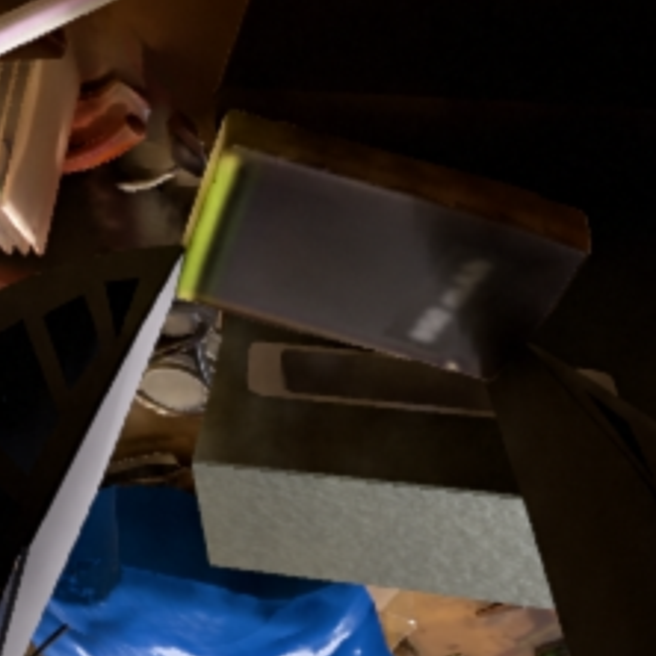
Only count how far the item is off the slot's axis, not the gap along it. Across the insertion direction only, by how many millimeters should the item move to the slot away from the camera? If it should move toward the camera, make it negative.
+18.5 mm
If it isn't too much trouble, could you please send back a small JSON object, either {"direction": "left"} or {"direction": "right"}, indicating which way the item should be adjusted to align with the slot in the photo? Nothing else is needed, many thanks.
{"direction": "right"}
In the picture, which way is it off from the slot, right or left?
left
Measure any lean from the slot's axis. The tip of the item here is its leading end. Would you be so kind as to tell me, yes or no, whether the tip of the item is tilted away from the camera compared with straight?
Yes
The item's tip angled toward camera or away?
away
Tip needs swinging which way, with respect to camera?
Toward the camera.
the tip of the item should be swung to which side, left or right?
right
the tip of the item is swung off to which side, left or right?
left
